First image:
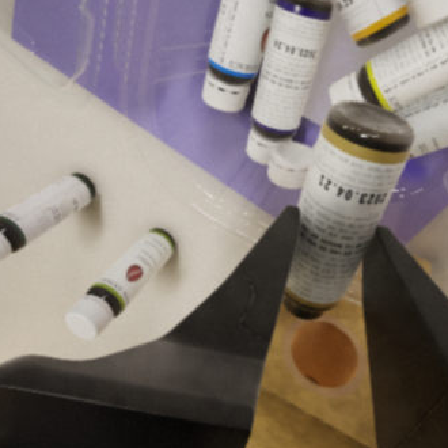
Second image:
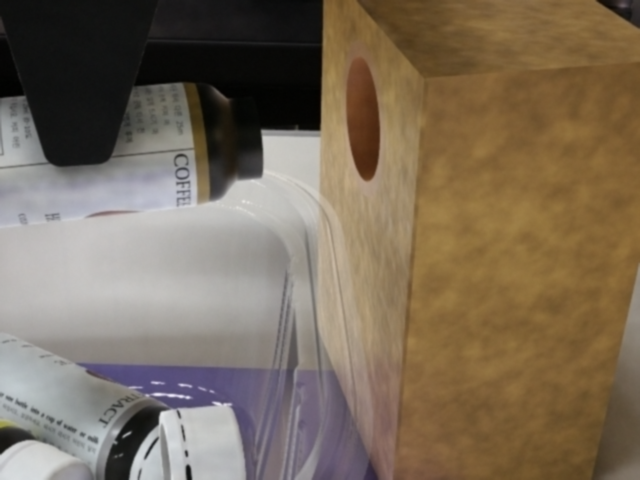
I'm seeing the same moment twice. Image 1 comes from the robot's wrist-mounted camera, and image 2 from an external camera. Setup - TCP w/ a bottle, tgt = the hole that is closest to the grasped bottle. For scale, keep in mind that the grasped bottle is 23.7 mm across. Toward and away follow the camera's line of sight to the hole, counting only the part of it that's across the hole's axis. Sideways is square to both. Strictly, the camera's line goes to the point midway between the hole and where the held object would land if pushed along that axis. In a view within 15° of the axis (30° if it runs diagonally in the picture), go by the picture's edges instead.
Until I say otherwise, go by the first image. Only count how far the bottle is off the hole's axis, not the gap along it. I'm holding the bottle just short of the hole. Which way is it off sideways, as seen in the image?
Left.

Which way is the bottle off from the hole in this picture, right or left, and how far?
Left, 13.5 mm
